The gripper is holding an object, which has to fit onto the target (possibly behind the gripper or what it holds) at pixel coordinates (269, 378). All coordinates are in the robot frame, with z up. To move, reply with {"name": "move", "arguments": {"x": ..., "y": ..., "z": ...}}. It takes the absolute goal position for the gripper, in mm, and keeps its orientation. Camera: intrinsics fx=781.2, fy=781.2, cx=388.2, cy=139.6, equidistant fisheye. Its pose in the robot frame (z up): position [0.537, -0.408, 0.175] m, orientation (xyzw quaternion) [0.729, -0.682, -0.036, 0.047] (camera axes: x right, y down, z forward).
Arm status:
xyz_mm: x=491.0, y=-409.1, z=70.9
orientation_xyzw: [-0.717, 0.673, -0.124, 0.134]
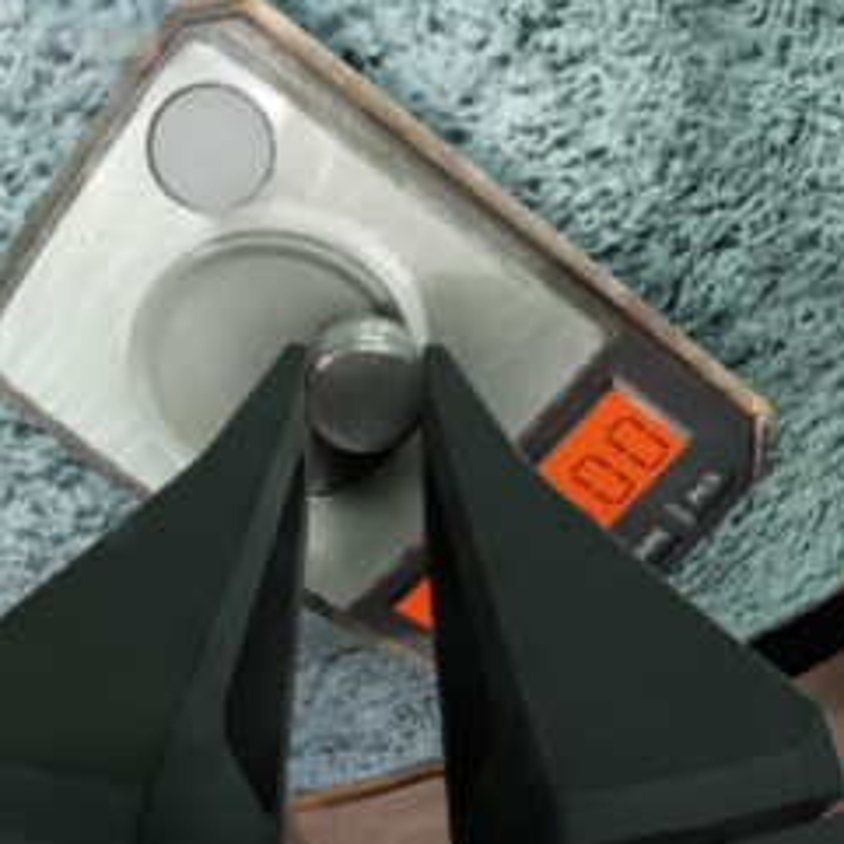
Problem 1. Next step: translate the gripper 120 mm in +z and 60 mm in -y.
{"name": "move", "arguments": {"x": 491.0, "y": -469.1, "z": 190.9}}
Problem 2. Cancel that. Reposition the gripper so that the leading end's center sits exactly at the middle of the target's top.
{"name": "move", "arguments": {"x": 486.3, "y": -394.4, "z": 67.3}}
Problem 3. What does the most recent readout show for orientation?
[-0.717, 0.673, -0.124, 0.134]
